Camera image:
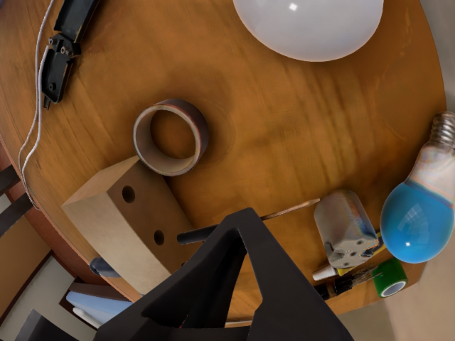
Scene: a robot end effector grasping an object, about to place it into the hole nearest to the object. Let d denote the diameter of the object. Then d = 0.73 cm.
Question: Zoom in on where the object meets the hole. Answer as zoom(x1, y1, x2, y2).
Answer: zoom(140, 180, 250, 290)
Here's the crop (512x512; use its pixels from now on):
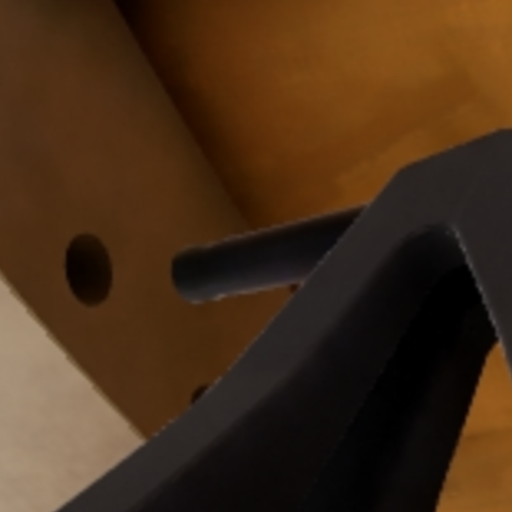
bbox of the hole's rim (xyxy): [65, 232, 112, 306]
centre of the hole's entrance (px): [89, 269]
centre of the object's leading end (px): [188, 275]
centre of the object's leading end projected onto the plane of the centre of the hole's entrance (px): [102, 284]
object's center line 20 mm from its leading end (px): [309, 248]
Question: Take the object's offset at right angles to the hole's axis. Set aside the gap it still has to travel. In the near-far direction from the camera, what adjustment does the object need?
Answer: Move it nearer the camera.
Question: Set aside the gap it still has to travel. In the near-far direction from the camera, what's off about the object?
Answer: It's too far from the camera.
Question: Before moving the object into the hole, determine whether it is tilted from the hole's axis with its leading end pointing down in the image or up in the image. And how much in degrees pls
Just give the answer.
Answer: down, 4°
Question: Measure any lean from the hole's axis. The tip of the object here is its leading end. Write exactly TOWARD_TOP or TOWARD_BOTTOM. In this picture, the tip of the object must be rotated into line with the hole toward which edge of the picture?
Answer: TOWARD_TOP
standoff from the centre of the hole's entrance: 14.1 mm
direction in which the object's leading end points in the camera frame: [-0.82, 0.35, 0.44]
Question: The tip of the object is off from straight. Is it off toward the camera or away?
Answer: away
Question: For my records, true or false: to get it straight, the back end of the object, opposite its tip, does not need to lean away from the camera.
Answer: False
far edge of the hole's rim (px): [112, 267]
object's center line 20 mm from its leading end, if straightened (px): [330, 258]
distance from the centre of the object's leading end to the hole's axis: 3.2 mm
